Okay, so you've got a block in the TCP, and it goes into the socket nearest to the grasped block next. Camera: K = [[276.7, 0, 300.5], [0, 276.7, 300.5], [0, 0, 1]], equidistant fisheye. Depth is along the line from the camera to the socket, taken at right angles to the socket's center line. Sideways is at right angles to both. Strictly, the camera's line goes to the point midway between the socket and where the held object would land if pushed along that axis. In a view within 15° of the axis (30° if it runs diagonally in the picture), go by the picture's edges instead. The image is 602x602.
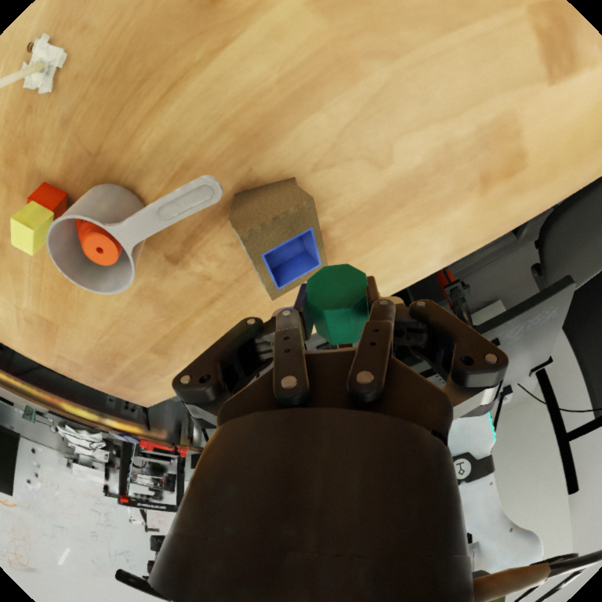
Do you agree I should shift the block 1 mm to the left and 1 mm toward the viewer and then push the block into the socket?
No. Swing the block's back end 15° to the left, pivoting on its leading end. Roll it 3° anticlockwise, as seen from its back end. Then make that move, and guide it straight in.

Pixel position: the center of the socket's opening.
(293, 260)

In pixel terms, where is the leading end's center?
(320, 291)

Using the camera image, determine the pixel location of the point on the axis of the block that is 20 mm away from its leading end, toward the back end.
(341, 305)

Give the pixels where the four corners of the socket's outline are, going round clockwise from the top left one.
(263, 255), (310, 230), (319, 264), (278, 287)

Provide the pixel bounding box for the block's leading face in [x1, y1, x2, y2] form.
[304, 264, 333, 316]

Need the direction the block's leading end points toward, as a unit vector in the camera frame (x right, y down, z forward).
[-0.64, -0.47, 0.61]

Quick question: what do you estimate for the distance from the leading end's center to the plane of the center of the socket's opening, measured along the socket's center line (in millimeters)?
38 mm

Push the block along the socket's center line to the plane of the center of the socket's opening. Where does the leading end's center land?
(295, 260)

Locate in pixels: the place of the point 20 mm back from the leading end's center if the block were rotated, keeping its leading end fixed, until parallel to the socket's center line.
(336, 311)
